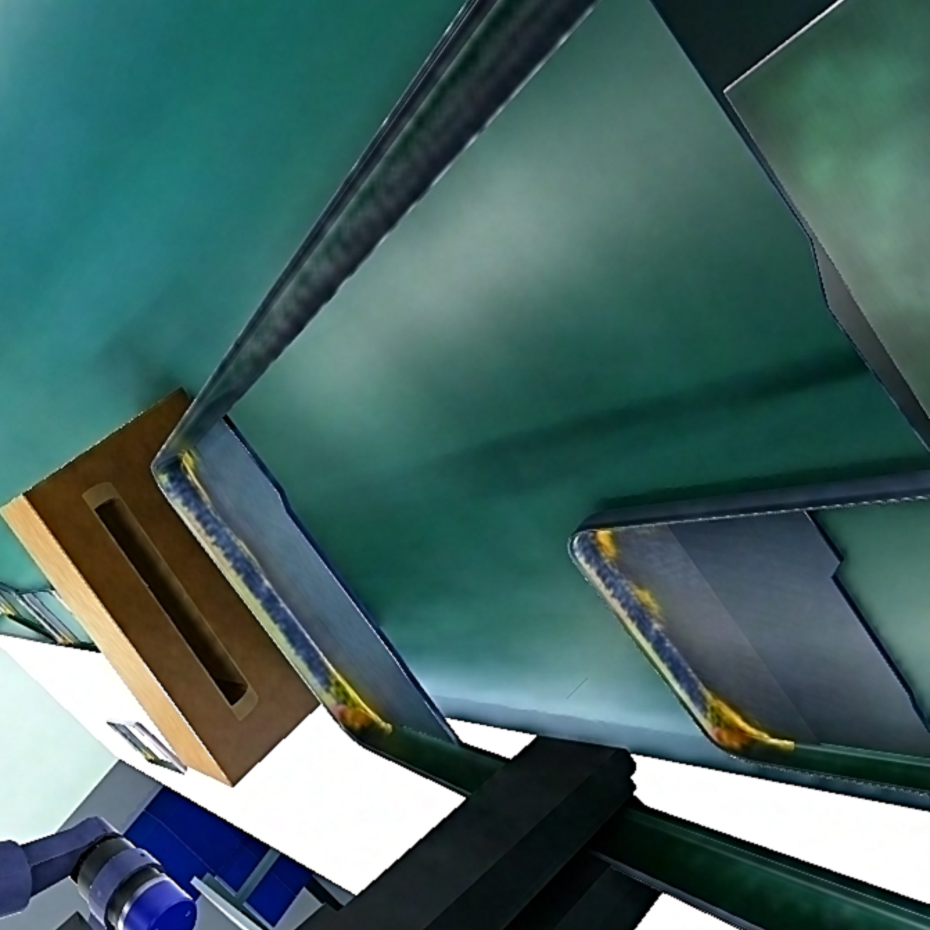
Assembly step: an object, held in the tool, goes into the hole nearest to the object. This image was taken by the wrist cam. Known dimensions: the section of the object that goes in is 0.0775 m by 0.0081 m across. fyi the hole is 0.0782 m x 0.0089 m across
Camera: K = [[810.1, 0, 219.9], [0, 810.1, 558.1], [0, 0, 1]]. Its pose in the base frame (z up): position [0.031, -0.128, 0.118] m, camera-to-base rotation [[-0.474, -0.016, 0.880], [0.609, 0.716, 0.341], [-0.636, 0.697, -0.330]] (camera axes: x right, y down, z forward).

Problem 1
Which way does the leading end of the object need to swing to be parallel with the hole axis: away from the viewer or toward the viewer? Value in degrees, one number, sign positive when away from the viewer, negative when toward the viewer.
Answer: -13

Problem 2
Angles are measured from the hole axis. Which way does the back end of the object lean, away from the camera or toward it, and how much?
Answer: Toward the camera, 13 degrees.

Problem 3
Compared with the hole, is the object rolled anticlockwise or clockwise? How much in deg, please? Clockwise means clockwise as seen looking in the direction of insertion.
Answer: 1 degree anticlockwise

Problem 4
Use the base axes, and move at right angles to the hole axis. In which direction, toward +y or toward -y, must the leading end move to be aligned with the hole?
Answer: +y

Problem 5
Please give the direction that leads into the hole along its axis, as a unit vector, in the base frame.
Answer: [1.00, 0.09, 0.00]

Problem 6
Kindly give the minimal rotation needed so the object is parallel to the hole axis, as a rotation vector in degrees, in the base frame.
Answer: [1, -9, -9]

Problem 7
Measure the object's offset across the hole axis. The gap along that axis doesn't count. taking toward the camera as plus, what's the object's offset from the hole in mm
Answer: +10 mm

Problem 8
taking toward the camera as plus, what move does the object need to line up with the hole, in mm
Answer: -10 mm

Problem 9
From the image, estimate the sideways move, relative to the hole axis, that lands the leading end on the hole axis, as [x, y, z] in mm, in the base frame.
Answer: [-0.7, 7.4, -6.3]
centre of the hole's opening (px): (175, 602)
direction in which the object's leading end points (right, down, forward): [-0.19, 0.05, 0.98]
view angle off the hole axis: 21 degrees
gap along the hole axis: 79 mm
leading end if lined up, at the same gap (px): (300, 602)
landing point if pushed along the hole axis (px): (146, 600)
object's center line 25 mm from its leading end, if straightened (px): (321, 598)
